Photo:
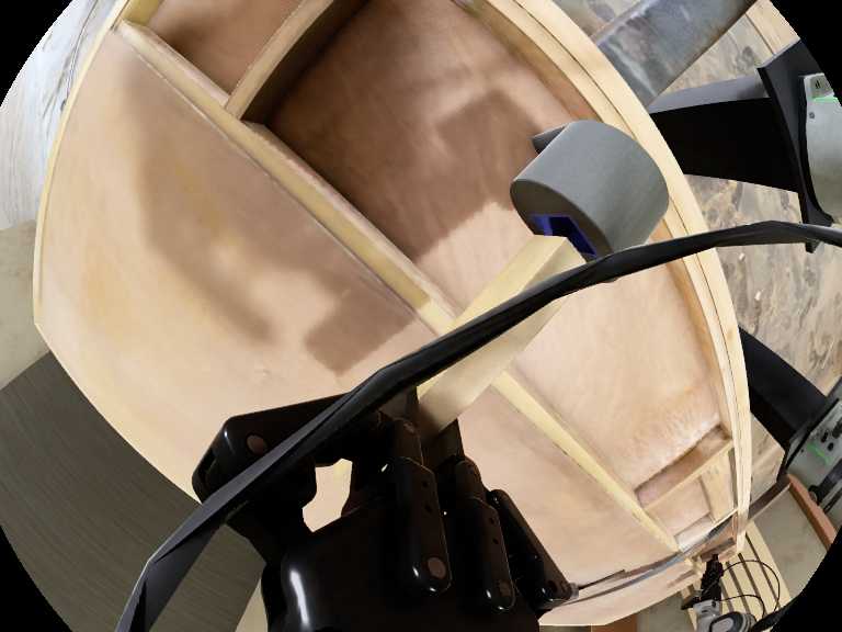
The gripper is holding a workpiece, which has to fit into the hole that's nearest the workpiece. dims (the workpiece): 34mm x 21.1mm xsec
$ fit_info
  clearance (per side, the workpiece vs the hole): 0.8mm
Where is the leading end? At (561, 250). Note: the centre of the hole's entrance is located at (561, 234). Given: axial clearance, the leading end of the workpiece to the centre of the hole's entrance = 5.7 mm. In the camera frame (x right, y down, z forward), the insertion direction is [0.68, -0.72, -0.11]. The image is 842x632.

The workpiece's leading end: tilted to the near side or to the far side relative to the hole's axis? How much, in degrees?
Near side, 0.6°

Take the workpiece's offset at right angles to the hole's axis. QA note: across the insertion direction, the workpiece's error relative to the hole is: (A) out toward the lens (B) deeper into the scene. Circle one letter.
B

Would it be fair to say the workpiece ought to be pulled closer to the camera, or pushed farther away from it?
pulled

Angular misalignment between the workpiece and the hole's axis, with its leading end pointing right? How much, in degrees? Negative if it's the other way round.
-1.1

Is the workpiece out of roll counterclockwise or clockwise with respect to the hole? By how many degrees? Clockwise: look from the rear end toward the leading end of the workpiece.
Counterclockwise, 2.1°

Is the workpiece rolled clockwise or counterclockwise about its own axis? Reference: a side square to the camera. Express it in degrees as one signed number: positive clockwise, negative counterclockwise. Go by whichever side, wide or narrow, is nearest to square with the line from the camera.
25.4

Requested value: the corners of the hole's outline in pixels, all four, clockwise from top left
(531, 216), (568, 217), (595, 254), (556, 247)

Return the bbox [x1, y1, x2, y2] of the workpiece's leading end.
[533, 234, 592, 269]

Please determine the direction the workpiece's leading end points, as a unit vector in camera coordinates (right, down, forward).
[0.67, -0.74, -0.12]

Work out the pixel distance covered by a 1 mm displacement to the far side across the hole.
0.7

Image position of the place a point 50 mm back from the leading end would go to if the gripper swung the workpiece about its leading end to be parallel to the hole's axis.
(493, 324)

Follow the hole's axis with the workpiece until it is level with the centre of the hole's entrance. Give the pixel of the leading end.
(568, 242)

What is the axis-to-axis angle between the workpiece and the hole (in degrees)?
1.2°

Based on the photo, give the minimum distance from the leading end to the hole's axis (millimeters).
6 mm
